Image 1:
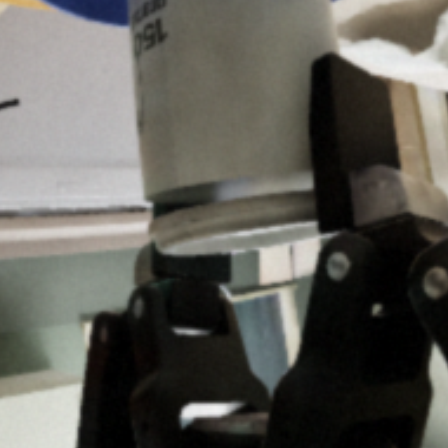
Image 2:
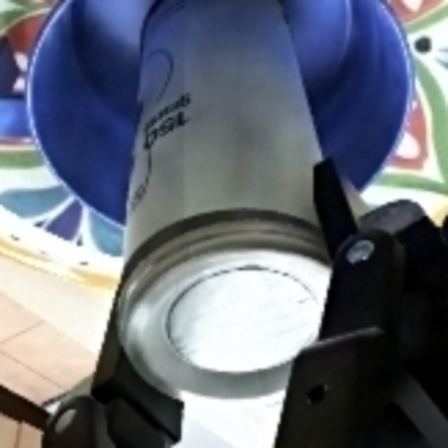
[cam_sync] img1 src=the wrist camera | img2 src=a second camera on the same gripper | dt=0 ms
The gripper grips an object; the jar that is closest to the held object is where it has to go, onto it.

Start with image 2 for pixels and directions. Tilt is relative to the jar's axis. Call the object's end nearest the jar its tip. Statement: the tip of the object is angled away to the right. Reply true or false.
false
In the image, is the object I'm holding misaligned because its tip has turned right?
No
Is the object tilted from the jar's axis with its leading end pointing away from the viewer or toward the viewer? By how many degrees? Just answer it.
Away, 5°
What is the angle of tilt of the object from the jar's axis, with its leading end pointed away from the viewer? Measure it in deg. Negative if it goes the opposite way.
+5
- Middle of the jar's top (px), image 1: (253, 189)
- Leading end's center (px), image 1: (259, 213)
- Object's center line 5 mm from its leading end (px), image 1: (262, 235)
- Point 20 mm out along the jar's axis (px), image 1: (265, 276)
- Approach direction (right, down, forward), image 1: [-0.13, -0.97, 0.21]
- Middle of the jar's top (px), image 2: (238, 292)
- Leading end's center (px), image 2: (243, 313)
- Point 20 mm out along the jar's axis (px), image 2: (244, 377)
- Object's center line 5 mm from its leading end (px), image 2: (245, 332)
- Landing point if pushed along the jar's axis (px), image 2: (241, 291)
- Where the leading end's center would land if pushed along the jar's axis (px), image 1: (256, 188)
